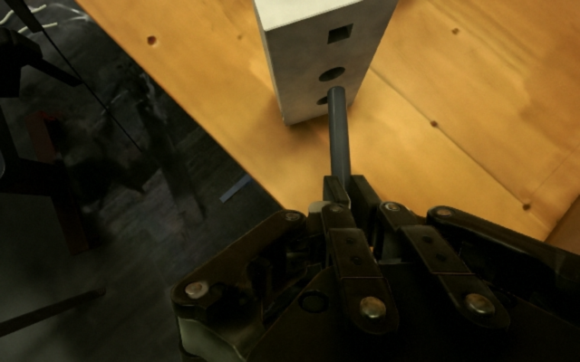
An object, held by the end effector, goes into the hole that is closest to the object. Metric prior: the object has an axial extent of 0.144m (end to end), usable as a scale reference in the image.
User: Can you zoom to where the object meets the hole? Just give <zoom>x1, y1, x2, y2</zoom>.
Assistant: <zoom>270, 40, 380, 150</zoom>
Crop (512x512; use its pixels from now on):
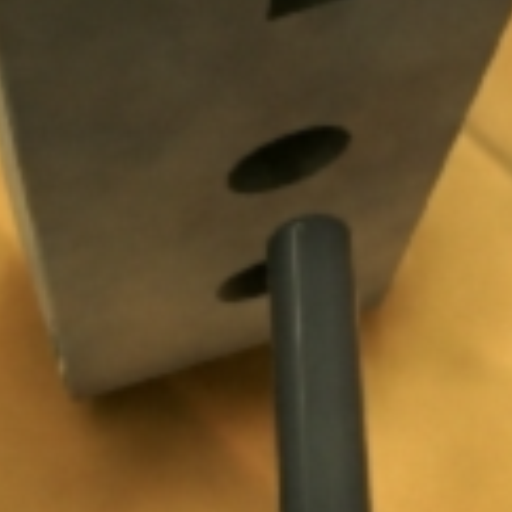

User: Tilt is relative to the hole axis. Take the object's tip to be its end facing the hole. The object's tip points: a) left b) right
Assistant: b

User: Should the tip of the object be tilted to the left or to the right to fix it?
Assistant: The tip should be tilted to the left.

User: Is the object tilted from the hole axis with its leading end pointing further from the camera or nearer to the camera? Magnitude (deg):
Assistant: 12° further

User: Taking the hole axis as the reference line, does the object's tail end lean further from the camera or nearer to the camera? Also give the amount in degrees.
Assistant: 12° nearer

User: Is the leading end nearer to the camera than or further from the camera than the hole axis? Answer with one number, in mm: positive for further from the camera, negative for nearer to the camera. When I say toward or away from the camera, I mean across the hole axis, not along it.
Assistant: -3.6

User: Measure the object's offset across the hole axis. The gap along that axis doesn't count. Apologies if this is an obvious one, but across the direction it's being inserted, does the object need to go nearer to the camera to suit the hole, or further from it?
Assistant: further
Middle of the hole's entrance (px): (288,160)
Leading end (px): (309,230)
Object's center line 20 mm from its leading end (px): (318,370)
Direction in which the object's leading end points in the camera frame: [-0.02, -0.97, 0.25]
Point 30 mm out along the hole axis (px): (358,367)
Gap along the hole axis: 11.3 mm
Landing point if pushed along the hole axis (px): (282,151)
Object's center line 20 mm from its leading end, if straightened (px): (357,371)
